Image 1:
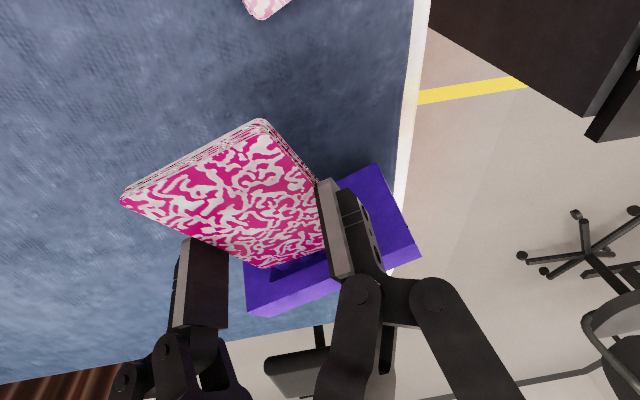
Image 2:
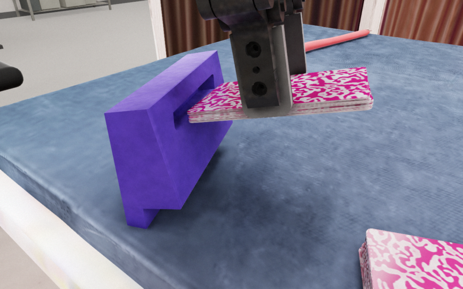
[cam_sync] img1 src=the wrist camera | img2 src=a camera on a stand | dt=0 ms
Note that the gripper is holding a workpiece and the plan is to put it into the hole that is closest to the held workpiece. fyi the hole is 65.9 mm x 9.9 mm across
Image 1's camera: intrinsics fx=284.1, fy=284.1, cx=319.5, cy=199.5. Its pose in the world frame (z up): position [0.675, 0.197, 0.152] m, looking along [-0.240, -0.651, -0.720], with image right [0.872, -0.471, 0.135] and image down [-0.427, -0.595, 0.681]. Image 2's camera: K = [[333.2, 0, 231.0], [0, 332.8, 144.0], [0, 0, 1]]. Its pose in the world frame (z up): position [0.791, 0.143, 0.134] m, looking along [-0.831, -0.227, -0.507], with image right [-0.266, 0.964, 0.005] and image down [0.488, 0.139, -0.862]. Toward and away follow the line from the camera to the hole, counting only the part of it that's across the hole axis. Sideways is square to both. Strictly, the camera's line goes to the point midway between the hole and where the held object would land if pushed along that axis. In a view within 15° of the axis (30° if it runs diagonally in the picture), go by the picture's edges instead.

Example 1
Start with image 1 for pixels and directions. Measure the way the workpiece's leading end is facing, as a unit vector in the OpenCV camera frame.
[0.42, 0.44, 0.79]
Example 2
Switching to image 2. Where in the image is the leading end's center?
x=205, y=100
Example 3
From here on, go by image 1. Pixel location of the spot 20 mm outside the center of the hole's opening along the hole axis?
x=300, y=242
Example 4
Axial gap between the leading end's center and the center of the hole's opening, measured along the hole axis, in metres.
0.0039 m
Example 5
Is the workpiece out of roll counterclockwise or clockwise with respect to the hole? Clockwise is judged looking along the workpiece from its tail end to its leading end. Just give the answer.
clockwise
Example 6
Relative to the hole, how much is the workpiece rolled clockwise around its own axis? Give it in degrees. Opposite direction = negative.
+4
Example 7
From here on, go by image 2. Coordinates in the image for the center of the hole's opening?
x=197, y=98
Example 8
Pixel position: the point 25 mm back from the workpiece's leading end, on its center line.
x=246, y=96
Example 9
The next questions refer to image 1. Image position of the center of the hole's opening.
x=317, y=254
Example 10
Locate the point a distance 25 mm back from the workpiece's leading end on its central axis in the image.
x=287, y=234
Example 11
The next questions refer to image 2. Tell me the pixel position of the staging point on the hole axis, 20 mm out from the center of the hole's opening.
x=229, y=95
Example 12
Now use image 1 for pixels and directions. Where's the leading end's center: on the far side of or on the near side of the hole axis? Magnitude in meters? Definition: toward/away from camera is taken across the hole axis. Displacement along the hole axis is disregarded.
far side, 0.0029 m
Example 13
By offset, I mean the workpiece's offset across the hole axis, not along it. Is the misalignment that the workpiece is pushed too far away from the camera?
Yes
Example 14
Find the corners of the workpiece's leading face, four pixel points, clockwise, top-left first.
x=268, y=261, x=356, y=228, x=358, y=237, x=268, y=269
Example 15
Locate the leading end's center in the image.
x=310, y=250
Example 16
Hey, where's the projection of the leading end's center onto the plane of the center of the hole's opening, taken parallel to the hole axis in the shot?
x=313, y=252
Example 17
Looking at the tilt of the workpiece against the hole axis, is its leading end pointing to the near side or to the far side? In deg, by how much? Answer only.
far side, 1°
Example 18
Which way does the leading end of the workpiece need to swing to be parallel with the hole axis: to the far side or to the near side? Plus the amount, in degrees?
near side, 1°
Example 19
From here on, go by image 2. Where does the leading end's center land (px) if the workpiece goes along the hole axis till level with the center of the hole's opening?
x=199, y=101
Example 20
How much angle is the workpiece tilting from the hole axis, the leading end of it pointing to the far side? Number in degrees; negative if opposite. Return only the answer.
+1
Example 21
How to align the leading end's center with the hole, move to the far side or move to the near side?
near side
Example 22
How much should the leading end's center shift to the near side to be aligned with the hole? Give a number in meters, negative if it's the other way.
+0.0025
